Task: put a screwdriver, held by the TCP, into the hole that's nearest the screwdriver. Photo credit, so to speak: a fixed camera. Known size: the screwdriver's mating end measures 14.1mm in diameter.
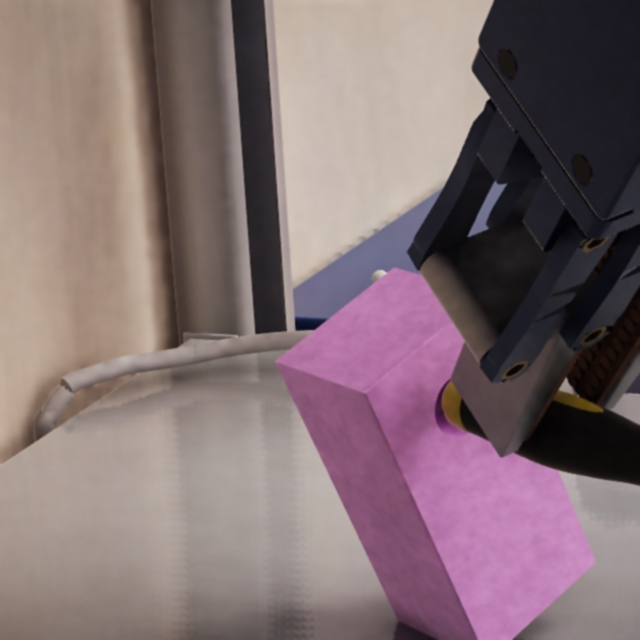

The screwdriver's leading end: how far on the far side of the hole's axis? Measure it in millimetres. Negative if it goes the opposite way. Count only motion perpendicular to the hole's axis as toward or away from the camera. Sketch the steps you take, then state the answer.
Leading end at (456, 397), hole at (460, 405)
Gap along the axis ≈ 5.9 mm
Pushed straight in, it lands at (440, 391)
Its miss has a component of 23.5 px nearer to the camera
Scale that way ≈ 3.17 px/mm
Offset = 23.5 / 3.17 = 7.4 mm
Answer: -7.4
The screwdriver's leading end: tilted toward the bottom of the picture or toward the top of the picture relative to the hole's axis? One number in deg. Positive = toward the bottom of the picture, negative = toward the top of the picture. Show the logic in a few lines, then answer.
Leading end at (456, 397)
50 mm back along its center line: (607, 446)
If it were straight, that would be at (606, 448)
The difference has a component of 2.3 px toward the top of the picture
At about 4.7 px/mm, that's 2.3 / 4.7 = 0.5 mm
Its tail end leans asin(0.5 / 50) = 1° that way, so its leading end points toward the bottom of the picture
Answer: 1
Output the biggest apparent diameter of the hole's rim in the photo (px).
66 px
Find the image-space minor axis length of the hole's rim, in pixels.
48 px
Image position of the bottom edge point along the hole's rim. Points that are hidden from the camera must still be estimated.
(449, 436)
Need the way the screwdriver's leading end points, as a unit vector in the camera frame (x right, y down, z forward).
[-0.60, -0.18, 0.78]
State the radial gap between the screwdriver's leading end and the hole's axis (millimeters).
7.6 mm
